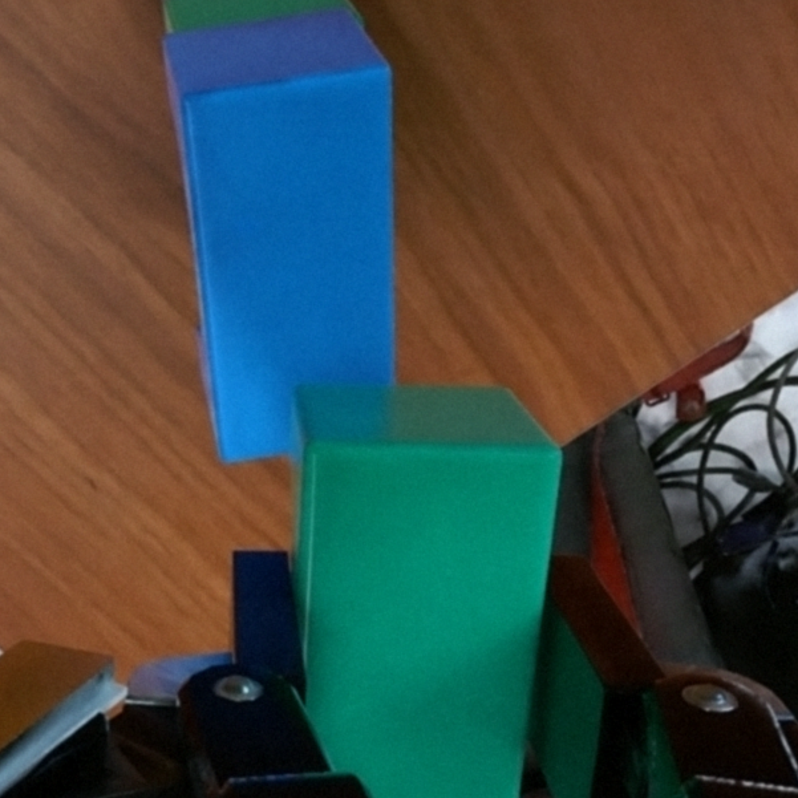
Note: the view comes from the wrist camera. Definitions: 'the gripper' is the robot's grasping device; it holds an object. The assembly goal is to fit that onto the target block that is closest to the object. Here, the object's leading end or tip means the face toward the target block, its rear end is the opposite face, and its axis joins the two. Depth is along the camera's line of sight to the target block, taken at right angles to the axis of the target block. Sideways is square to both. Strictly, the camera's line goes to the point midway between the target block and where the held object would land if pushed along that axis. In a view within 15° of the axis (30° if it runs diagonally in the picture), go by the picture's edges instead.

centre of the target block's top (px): x=298, y=285
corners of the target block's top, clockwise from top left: x=177, y=95, x=394, y=63, x=398, y=441, x=219, y=467
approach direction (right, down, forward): [-0.08, -0.61, 0.79]
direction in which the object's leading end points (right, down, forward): [0.04, -0.36, 0.93]
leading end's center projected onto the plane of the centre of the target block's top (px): x=337, y=450
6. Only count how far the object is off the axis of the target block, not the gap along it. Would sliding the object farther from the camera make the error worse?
Yes
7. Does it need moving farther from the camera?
No.
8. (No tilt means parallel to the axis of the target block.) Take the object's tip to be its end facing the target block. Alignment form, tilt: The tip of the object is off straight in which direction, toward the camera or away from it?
The tip is off straight by 18.1° away from the camera.
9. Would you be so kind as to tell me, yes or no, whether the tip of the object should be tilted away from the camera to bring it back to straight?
No
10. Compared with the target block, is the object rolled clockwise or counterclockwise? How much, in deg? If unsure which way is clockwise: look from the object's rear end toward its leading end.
clockwise, 7.9 degrees
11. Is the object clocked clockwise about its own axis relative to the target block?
yes
